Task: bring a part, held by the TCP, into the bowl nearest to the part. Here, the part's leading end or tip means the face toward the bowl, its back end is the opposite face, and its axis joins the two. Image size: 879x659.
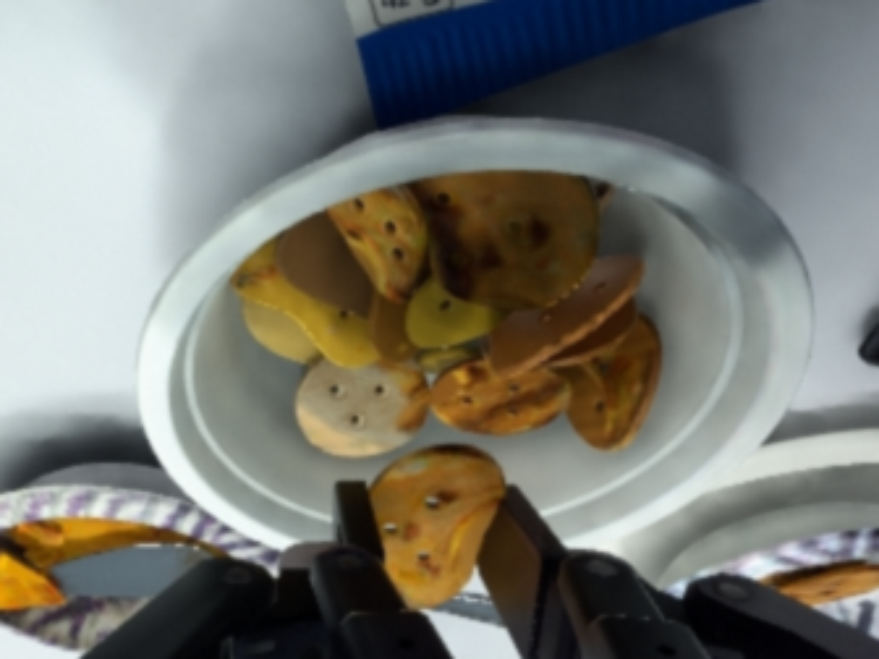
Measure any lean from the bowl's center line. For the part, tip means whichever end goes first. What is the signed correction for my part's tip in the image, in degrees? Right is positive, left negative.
-3°
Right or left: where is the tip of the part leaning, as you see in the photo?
right
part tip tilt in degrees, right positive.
3
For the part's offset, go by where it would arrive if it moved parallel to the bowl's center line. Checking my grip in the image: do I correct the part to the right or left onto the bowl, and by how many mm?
Right, 10.1 mm
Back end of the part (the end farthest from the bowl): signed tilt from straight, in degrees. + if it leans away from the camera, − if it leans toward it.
-8°
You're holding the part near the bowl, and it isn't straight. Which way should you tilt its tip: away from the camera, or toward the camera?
toward
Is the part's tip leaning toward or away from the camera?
It's leaning away from the camera.
